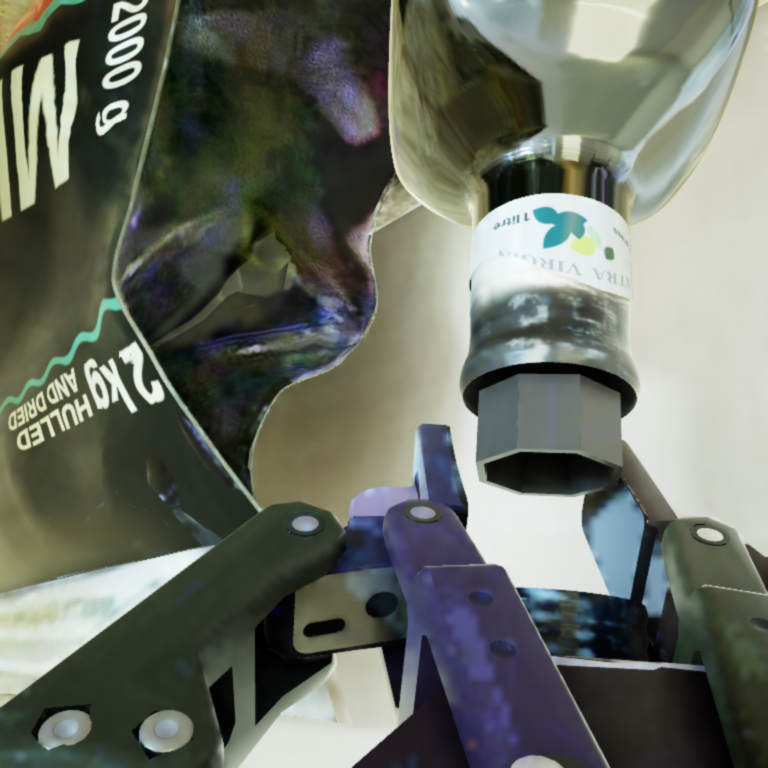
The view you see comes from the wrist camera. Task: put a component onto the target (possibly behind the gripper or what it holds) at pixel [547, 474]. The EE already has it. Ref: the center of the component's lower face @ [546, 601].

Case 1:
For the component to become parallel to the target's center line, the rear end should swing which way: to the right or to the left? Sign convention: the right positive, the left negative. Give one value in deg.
0
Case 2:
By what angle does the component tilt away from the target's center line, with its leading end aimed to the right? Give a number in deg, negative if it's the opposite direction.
0
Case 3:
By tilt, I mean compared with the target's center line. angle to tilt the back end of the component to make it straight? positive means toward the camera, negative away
+4°
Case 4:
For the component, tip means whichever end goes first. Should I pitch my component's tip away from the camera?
Yes.
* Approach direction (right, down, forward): [0.10, -0.90, 0.42]
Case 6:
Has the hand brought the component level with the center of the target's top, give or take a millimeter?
No
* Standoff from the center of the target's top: 0.022 m
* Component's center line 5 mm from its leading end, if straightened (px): [546, 632]
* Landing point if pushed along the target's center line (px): [548, 476]
